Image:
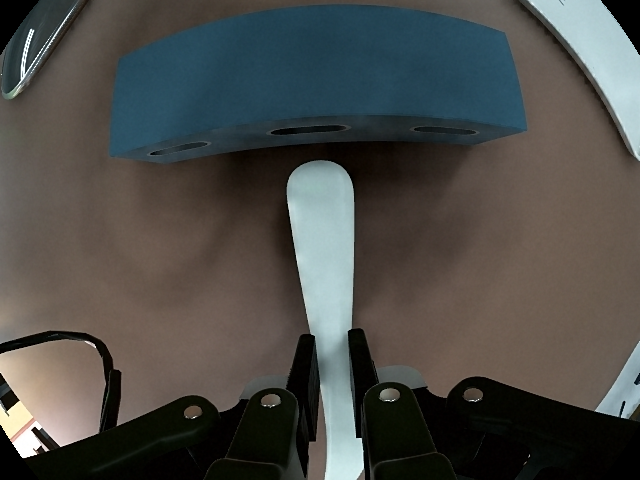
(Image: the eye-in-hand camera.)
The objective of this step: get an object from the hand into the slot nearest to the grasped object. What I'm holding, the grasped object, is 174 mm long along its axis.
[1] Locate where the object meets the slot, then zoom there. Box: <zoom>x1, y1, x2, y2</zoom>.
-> <zoom>100, 100, 420, 420</zoom>
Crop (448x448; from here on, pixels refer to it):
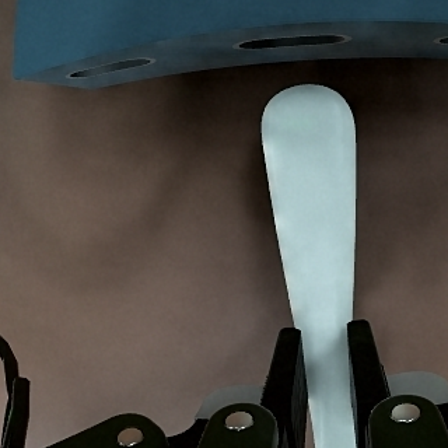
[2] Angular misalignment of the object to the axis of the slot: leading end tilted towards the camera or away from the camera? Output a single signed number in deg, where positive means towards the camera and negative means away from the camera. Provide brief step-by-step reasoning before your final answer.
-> If it were straight, the object would be seen about 83° from end-on
It's seen about 72° from end-on
Its tail end leans 83 - 72 = 11° towards the camera, so its leading end points away from the camera
=> -11
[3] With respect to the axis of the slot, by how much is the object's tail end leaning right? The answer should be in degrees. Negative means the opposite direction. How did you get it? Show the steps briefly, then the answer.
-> Leading end at (304, 85)
50 mm back along its center line: (319, 275)
If it were straight, that would be at (314, 266)
The difference has a component of 3.1 px right
At about 3.68 px/mm, that's 3.1 / 3.68 = 0.8 mm
Its tail end leans asin(0.8 / 50) = 1° that way, so its leading end points left
=> 1
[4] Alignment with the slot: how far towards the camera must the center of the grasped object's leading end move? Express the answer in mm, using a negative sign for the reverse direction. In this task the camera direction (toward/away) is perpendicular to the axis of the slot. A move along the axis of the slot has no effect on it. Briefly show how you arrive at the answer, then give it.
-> Leading end at (304, 85), slot at (291, 41)
Gap along the axis ≈ 9.9 mm
Pushed straight in, it lands at (302, 49)
Its miss has a component of 7.9 px away from the camera
Scale that way ≈ 0.91 px/mm
Offset = 7.9 / 0.91 = 8.7 mm
=> 8.7
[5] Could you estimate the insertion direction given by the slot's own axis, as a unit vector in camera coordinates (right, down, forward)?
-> [-0.06, -0.98, -0.18]
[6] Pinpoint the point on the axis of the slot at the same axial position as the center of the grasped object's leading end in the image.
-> (294, 81)
